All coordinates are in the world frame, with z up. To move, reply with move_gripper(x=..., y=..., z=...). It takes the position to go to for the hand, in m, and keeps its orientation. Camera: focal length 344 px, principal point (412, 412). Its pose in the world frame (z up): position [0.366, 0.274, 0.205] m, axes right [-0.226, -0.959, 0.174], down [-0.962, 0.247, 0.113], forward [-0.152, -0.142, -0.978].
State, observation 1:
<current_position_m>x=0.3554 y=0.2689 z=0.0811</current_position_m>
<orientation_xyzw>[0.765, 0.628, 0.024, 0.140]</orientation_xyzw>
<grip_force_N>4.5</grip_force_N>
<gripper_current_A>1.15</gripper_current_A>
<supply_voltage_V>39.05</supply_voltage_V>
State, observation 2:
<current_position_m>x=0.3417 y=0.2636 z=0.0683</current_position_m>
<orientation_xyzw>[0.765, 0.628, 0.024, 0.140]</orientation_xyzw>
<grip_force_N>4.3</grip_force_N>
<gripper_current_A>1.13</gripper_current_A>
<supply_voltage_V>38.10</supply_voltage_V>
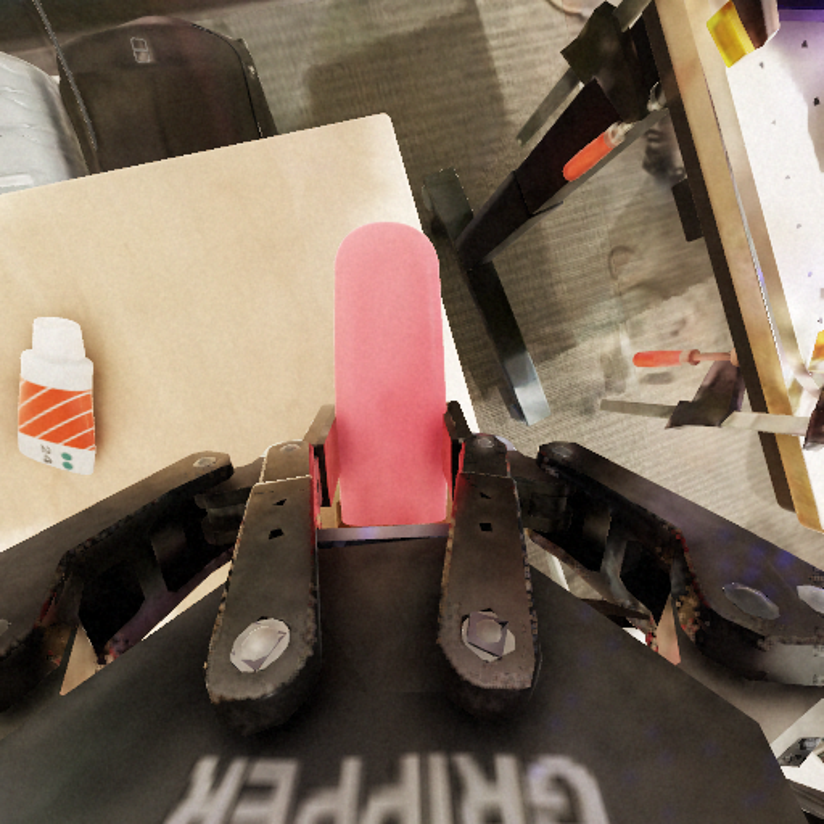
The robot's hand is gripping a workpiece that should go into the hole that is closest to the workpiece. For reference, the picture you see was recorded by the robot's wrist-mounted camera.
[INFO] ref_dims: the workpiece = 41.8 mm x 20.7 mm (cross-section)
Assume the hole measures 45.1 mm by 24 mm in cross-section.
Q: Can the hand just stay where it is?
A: move_gripper(x=0.3417, y=0.2636, z=0.0683)
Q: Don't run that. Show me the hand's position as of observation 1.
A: x=0.3554 y=0.2689 z=0.0811
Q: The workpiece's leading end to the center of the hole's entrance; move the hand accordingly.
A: move_gripper(x=0.3413, y=0.2656, z=0.0659)
